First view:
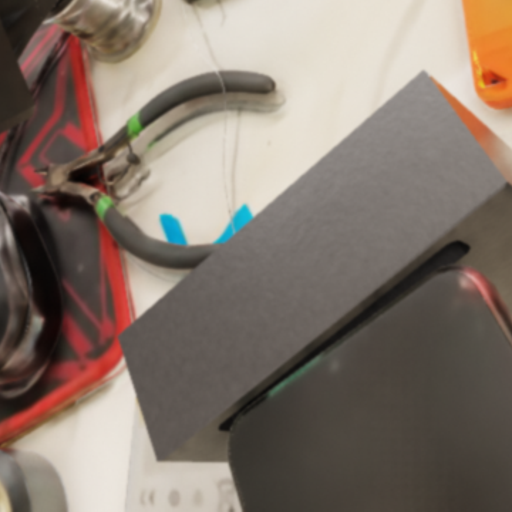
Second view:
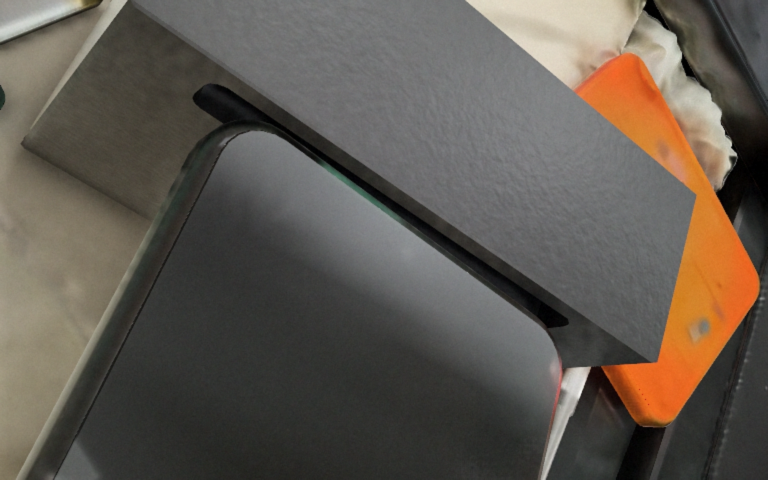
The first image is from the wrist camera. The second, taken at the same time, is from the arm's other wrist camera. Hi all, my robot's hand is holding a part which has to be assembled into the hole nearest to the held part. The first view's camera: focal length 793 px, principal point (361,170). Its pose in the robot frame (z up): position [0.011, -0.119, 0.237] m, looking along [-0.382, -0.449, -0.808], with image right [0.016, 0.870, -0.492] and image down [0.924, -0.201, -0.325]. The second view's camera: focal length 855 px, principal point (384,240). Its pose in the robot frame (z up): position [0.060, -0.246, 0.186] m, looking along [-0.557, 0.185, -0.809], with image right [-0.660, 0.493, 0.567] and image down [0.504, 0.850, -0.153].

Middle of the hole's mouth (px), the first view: (339,341)
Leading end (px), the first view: (342,343)
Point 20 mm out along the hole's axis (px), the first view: (376,413)
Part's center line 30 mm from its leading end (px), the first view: (391,457)
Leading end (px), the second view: (410,234)
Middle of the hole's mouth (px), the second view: (397,221)
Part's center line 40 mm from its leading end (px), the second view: (332,458)
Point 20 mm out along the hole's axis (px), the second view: (356,325)
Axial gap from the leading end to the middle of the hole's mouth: 2 mm
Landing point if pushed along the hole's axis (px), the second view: (414,223)
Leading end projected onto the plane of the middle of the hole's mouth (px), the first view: (338,335)
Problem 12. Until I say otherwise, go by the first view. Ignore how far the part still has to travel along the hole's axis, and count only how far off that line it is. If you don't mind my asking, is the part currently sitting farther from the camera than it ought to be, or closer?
closer
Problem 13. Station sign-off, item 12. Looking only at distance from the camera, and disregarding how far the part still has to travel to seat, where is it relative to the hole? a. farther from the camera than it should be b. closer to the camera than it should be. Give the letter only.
b
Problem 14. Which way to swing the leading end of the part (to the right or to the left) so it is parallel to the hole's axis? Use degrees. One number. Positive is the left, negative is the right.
3
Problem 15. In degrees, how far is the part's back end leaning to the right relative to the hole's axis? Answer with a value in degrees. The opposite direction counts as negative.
-3
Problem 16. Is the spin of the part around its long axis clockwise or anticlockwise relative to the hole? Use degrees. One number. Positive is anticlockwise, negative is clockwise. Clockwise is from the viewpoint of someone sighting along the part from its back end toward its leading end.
-2
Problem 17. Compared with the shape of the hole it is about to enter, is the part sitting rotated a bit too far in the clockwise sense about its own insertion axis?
Yes
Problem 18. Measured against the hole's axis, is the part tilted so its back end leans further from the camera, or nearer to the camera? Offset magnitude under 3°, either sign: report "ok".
Nearer
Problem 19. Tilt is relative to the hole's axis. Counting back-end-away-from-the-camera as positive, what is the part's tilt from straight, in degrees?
-5 degrees
